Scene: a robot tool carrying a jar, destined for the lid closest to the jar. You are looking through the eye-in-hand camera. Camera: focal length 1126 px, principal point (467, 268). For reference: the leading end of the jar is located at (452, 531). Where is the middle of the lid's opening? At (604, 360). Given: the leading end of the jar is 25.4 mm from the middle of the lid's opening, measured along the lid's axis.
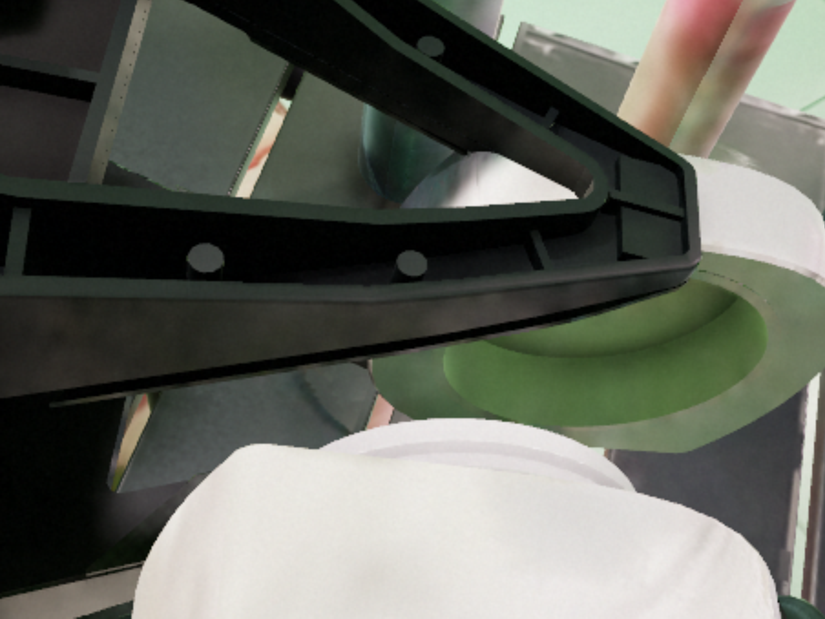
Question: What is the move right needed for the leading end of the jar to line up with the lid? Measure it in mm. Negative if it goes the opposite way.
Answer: 17
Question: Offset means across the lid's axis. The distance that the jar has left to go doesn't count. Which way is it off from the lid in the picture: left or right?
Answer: Left
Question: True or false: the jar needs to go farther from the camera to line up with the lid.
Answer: True
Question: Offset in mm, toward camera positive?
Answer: 16 mm
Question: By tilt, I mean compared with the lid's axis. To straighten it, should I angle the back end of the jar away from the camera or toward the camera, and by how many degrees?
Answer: Away from the camera, 11 degrees
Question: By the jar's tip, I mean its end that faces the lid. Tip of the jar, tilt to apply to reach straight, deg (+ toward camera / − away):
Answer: 11°
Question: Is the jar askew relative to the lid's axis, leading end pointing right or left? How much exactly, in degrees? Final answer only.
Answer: 0 deg
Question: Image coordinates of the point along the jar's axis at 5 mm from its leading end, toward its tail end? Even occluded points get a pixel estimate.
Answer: (453, 579)
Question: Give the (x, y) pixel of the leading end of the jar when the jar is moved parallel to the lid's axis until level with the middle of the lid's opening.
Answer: (445, 299)
